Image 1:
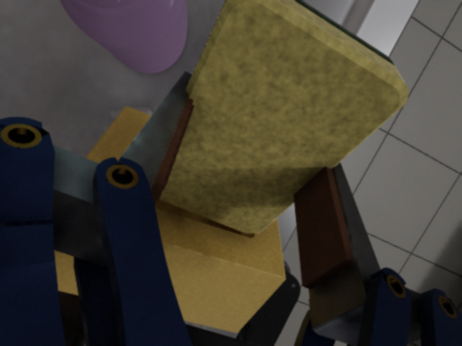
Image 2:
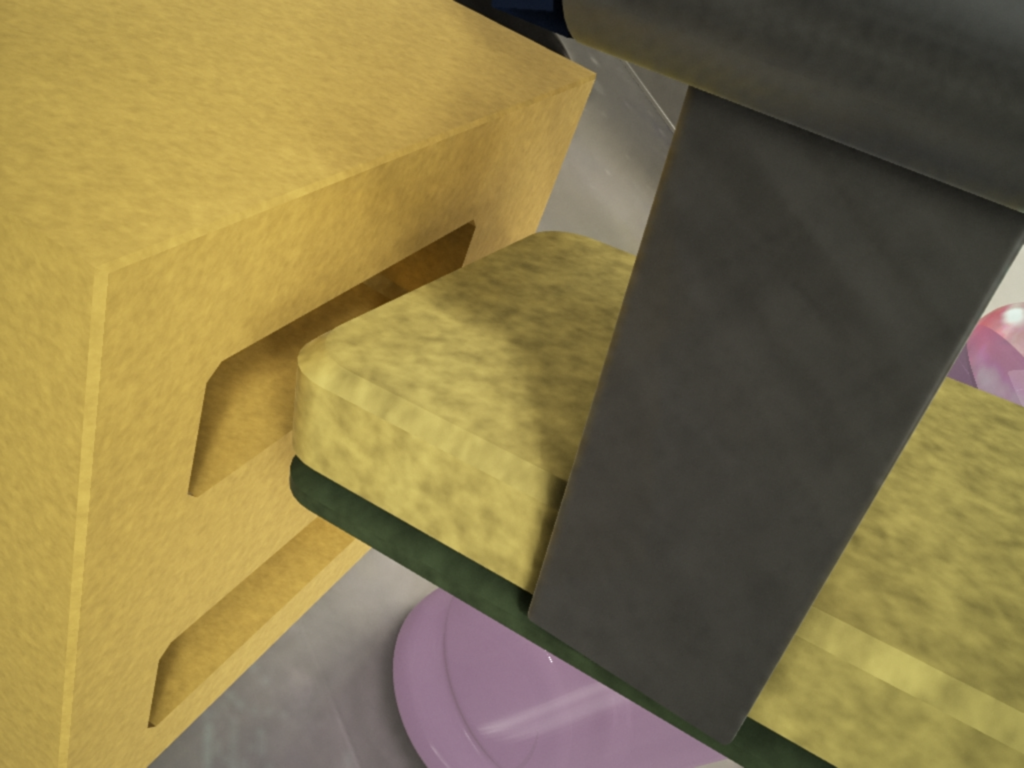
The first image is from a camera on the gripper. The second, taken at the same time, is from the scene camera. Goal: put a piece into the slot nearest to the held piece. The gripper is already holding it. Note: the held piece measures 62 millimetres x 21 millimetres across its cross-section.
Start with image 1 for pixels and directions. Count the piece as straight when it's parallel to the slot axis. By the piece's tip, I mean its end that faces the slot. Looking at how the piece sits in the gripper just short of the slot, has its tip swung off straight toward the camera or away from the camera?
Its tip has swung 9° away from the camera.
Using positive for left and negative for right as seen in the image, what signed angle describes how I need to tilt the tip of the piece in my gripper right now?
-7°
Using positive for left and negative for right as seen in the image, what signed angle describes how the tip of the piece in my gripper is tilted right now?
7°
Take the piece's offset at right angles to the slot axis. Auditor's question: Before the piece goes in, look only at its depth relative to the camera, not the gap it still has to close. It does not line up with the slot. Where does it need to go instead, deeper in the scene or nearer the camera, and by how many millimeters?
Deeper in the scene, 6.5 mm
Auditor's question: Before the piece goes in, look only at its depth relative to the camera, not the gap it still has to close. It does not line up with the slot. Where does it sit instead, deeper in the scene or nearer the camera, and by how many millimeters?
Nearer the camera, 6.5 mm
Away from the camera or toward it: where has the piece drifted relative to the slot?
Toward it
